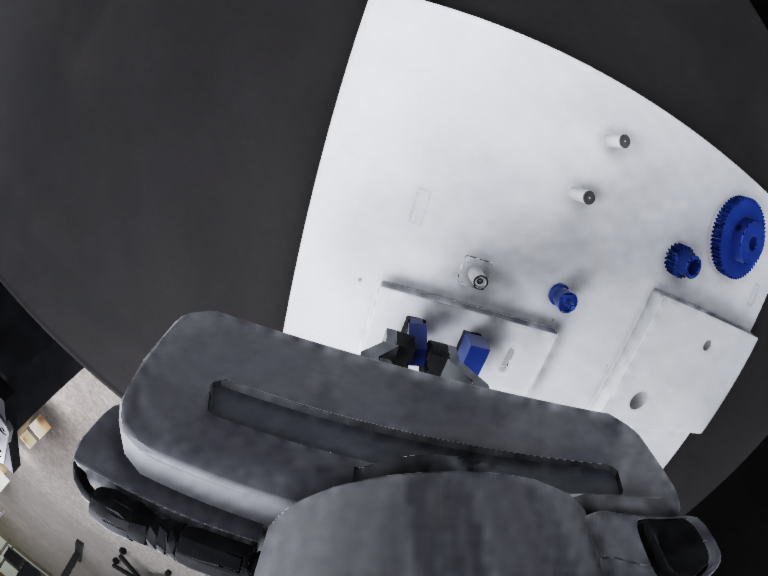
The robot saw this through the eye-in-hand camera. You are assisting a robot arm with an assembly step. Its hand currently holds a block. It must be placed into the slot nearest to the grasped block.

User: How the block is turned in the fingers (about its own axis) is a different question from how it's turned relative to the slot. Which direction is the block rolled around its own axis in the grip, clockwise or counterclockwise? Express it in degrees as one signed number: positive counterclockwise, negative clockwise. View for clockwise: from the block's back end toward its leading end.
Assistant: 12.9
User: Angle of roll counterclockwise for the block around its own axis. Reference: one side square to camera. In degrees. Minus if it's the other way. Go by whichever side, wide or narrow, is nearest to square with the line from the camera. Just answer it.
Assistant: -10.0
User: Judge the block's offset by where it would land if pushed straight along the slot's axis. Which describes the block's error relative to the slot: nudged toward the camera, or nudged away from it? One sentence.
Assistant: It's nudged toward the camera.
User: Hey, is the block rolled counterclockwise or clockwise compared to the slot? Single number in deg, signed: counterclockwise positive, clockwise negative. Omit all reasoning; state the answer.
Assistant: 12.1
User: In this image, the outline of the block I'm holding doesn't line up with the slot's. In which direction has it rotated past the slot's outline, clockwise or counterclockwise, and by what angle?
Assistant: Counterclockwise, 12.1°.
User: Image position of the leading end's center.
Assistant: (414, 333)
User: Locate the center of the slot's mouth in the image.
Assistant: (410, 335)
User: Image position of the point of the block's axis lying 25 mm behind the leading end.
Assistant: (416, 355)
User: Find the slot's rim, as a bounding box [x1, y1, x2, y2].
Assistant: [398, 318, 422, 351]
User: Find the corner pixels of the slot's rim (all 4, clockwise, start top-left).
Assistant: (408, 318), (422, 322), (412, 351), (398, 347)
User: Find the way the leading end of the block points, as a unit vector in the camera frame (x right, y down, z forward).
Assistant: [0.03, -0.35, 0.94]
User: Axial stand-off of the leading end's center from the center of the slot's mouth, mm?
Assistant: 7 mm
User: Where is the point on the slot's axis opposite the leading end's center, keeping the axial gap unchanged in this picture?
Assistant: (411, 340)
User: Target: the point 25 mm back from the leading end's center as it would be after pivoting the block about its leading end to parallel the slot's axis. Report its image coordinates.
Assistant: (417, 355)
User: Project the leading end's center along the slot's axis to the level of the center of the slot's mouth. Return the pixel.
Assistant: (414, 327)
